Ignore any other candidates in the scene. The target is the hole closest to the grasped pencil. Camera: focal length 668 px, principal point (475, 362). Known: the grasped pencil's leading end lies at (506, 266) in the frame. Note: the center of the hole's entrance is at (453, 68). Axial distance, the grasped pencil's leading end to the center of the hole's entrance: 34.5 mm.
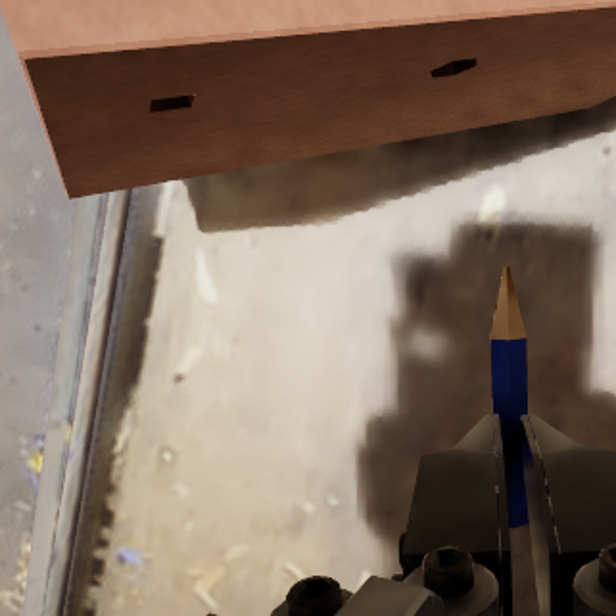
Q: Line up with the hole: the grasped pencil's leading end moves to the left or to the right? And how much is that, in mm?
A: 0.5 mm left
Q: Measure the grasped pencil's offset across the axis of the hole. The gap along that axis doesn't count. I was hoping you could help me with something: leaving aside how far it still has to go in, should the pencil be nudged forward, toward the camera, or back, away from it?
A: forward
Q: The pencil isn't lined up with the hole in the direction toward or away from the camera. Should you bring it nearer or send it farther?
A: Nearer
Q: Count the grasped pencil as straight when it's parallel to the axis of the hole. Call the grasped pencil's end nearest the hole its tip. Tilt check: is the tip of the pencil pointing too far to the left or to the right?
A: right
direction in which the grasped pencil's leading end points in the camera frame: [-0.03, -0.98, -0.21]
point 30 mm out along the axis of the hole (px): (498, 244)
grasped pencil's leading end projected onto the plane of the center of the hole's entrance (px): (460, 80)
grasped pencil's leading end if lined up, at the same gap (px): (504, 269)
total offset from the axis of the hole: 9.7 mm
